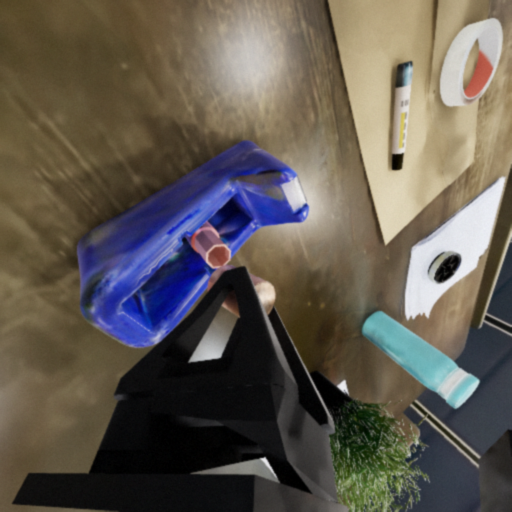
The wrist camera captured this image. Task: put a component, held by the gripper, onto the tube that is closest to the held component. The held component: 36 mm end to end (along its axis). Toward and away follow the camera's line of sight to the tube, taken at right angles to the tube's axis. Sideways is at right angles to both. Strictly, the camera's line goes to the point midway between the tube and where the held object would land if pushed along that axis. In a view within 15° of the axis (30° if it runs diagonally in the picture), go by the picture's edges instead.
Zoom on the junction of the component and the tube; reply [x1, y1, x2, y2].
[170, 230, 270, 330]
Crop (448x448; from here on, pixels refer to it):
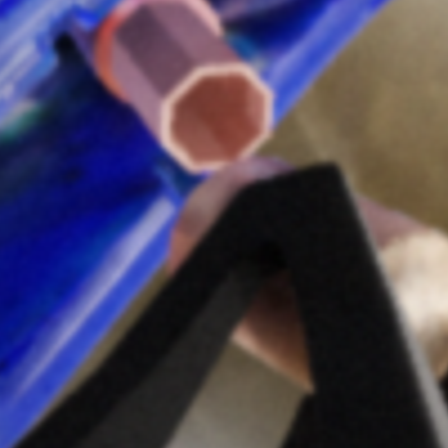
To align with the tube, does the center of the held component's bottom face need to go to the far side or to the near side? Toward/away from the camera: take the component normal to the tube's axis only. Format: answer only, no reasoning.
near side
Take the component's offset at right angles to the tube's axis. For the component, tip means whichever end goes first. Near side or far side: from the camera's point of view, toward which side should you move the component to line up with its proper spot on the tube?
Near side
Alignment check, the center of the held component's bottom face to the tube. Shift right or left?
right
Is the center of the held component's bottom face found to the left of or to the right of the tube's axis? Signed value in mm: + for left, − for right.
8.5
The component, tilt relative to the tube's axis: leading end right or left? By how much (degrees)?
left, 16 degrees
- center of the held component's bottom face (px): (240, 238)
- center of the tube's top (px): (218, 118)
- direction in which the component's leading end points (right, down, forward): [-0.67, -0.24, 0.70]
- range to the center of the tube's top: 18.7 cm
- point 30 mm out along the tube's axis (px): (288, 204)
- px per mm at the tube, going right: 6.0
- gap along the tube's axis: 26.1 mm
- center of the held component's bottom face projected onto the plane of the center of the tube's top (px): (185, 160)
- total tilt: 16 degrees
